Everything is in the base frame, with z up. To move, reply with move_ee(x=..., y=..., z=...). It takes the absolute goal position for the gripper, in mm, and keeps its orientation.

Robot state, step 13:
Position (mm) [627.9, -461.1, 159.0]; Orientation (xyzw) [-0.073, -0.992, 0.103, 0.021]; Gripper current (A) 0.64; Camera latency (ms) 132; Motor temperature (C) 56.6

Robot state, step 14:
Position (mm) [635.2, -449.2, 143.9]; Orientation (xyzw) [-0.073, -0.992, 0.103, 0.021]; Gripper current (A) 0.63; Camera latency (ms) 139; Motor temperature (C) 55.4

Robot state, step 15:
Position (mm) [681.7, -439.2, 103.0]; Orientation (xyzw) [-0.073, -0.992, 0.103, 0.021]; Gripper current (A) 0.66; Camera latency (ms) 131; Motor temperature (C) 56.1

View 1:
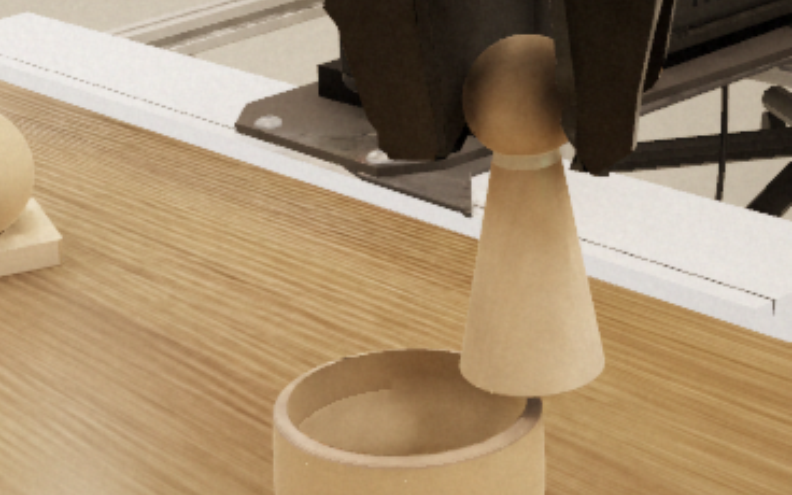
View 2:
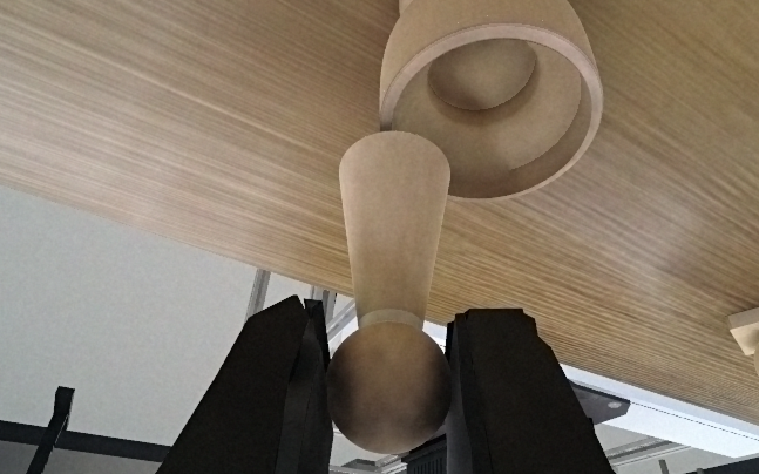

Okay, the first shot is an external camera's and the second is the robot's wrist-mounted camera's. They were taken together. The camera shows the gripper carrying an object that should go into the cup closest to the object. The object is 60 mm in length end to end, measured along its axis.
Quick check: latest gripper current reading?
0.66 A
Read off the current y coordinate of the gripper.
-439.2 mm
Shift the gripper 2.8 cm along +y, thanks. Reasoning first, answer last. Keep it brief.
Now at [681.7, -439.2, 103.0]
Move by [0.0, 28.0, 0.0]
x: 681.7 + 0.0 = 681.7
y: -439.2 + 28.0 = -411.2
z: 103.0 + 0.0 = 103.0
So: move_ee(x=681.7, y=-411.2, z=103.0)
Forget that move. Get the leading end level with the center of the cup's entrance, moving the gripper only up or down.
move_ee(x=681.7, y=-439.2, z=97.8)
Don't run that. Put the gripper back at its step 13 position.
move_ee(x=627.9, y=-461.1, z=159.0)
